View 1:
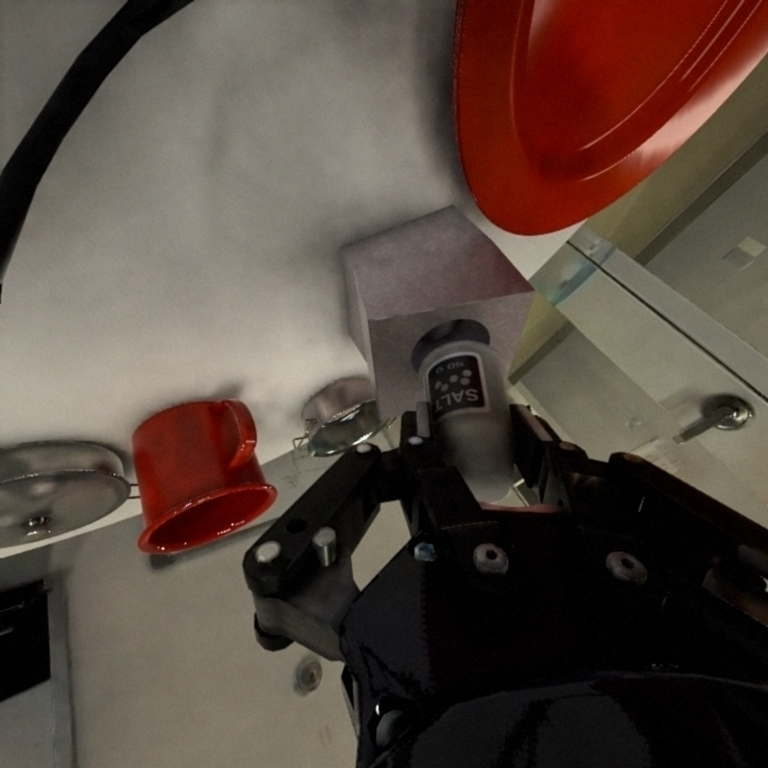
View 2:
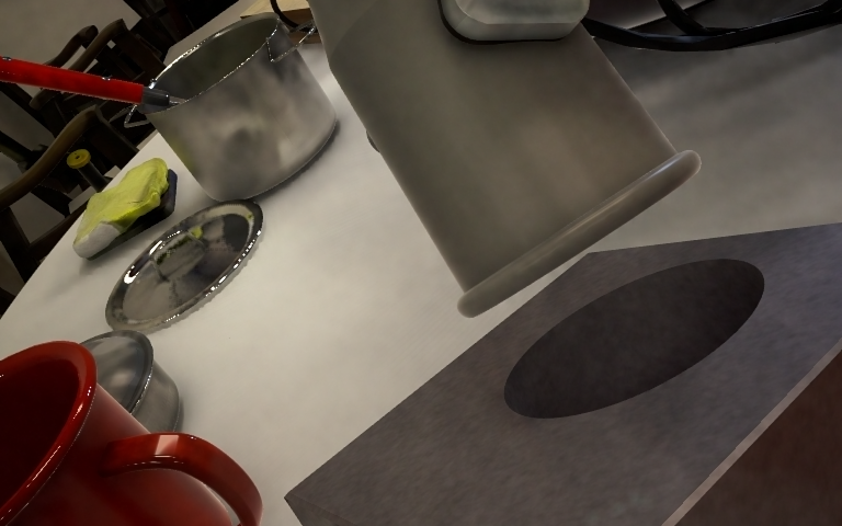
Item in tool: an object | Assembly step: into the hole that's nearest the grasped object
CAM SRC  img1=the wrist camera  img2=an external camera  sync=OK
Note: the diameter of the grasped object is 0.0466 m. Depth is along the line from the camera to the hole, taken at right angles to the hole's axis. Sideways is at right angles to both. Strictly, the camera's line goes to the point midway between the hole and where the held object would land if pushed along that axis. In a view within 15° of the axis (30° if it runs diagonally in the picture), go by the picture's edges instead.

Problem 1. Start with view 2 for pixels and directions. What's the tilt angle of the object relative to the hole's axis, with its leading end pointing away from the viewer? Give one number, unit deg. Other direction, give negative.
-14

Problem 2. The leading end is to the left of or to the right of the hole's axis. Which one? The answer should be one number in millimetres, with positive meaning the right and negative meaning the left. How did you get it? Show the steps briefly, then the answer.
Leading end at [583, 247], hole at [627, 333]
Gap along the axis ≈ 16.9 mm
Pushed straight in, it lands at [629, 331]
Its miss has a component of 2.7 px to the right
Scale that way ≈ 5.96 px/mm
Offset = 2.7 / 5.96 = 0.5 mm
So: 0.5

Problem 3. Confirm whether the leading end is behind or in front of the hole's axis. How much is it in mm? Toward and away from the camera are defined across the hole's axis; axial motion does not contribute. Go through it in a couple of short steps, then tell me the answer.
View 2: leading end at [583, 247], hole at [627, 333]
View 1: leading end at [460, 372], hole at [450, 351]
Let g be the gap along the axis, d the offset away from view 2's camera, and s the offset to the right in view 2
s ≈ 0.5 mm
In view 2 it looks 15.8 mm out along the axis: 0.93 g + 0.36 d = 15.8
In view 1 it looks 12.4 mm out along the axis: 0.75 g - 0.56 d - 0.36 s = 12.4
Solving: g = 16.9 mm, d = 0.2 mm
So: 0.2 mm behind

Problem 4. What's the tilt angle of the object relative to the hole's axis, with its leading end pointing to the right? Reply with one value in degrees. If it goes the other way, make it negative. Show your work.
Leading end at [583, 247]
30 mm back along its center line: [484, 98]
If it were straight, that would be at [497, 88]
The difference has a component of 15.9 px to the left
At about 6.17 px/mm, that's 15.9 / 6.17 = 2.6 mm
Its back end leans asin(2.6 / 30) = 5° that way, so its leading end points to the right
So: 5
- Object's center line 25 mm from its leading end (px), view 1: [465, 406]
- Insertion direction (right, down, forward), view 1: [-0.19, -0.74, 0.65]
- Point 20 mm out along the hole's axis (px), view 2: [572, 233]
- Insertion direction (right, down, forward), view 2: [0.50, 0.85, 0.20]
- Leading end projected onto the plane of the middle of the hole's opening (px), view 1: [450, 351]
